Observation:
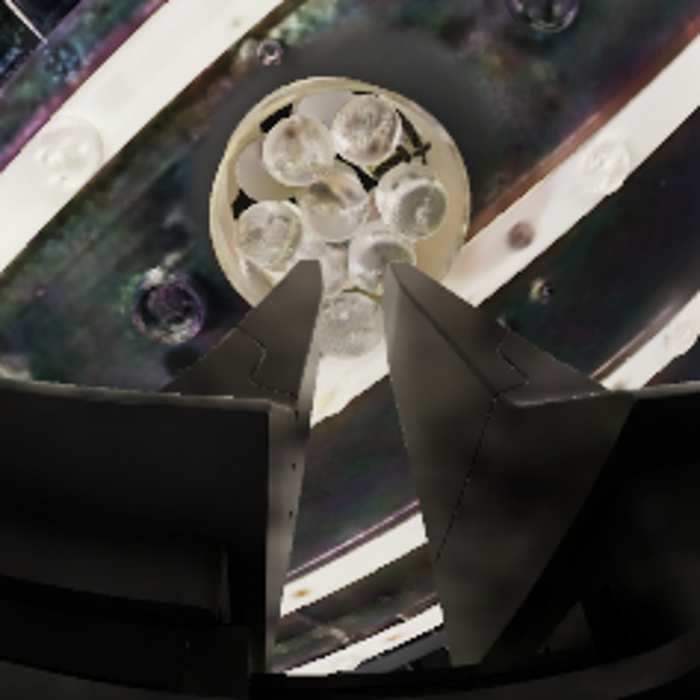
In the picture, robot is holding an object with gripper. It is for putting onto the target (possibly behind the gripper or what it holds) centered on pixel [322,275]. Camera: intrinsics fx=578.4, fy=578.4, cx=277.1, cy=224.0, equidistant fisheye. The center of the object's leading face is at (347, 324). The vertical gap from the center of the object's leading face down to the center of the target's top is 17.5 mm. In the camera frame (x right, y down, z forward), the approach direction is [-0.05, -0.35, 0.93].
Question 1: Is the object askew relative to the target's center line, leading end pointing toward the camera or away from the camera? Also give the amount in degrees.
Toward, 2.0°
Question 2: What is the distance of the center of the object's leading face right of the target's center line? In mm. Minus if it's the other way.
2.1
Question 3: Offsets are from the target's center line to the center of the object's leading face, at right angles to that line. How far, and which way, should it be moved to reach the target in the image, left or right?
2.1 mm left
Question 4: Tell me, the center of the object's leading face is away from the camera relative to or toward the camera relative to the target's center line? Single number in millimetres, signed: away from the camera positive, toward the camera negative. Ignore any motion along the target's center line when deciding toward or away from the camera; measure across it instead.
3.7
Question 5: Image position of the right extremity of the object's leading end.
(384, 314)
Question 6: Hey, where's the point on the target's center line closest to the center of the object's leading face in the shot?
(332, 312)
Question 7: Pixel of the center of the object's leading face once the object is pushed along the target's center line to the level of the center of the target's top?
(335, 286)
